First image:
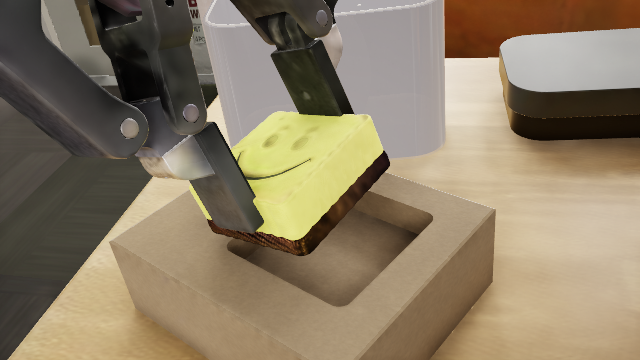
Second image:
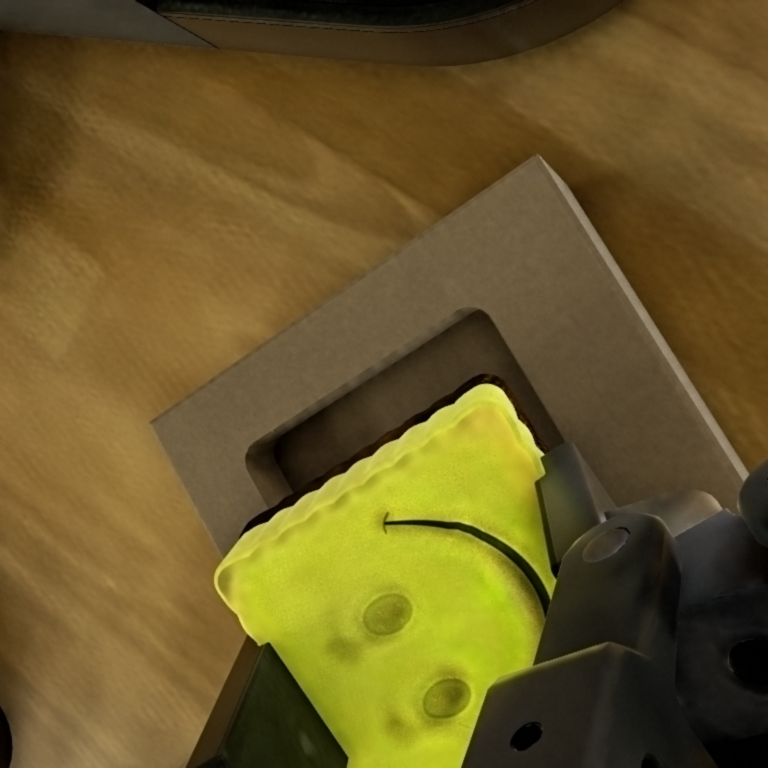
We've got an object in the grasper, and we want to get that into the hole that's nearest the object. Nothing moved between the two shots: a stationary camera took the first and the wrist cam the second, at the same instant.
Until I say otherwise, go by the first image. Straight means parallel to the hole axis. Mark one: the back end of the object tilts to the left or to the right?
left
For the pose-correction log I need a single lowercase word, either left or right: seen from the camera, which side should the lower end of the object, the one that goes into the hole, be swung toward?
left
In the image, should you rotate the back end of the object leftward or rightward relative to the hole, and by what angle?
Rightward, 14°
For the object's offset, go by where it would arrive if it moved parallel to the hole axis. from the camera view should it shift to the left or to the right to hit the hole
to the right
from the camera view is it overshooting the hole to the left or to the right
to the left
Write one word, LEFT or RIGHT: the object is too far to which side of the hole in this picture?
LEFT
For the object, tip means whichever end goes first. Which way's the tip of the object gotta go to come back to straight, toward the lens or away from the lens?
Away
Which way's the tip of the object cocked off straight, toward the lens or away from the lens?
Toward
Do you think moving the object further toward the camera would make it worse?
No
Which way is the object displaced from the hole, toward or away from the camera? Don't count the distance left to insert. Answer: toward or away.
away
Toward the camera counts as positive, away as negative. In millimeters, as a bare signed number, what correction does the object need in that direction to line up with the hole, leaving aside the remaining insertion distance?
5.9
